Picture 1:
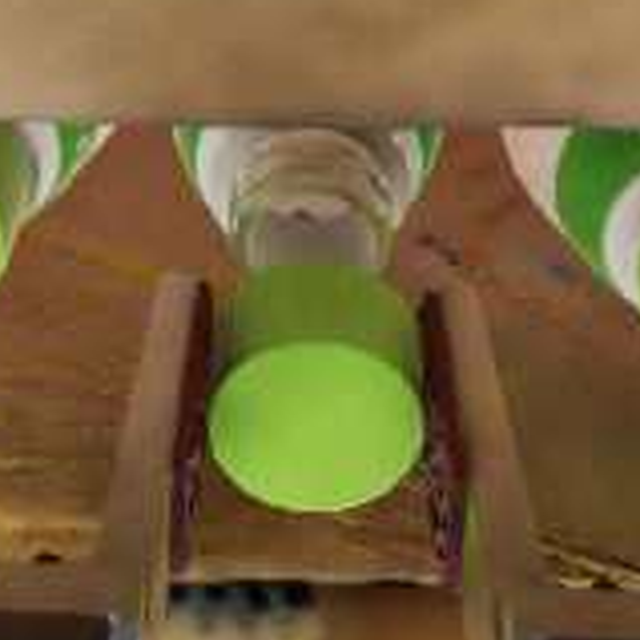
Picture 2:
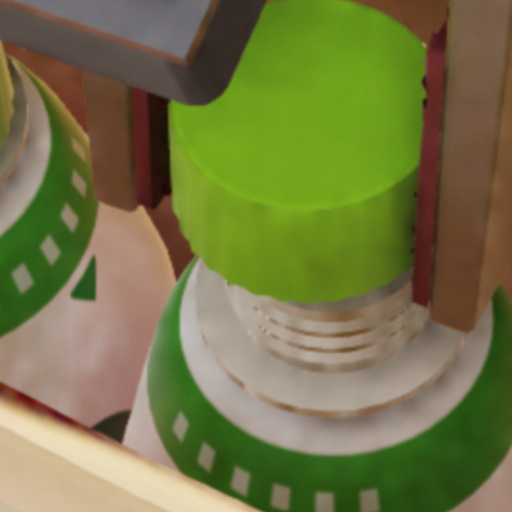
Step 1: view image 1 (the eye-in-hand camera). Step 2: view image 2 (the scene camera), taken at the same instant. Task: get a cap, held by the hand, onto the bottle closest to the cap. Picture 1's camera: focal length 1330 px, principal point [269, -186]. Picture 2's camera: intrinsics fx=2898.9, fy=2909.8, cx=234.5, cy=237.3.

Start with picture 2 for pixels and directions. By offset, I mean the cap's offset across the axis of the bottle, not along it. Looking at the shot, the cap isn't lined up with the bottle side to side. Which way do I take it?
Right

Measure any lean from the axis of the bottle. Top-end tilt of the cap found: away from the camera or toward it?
The top end is tilted 2.9° away from the camera.

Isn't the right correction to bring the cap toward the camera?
No

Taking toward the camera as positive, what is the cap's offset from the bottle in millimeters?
5.3 mm
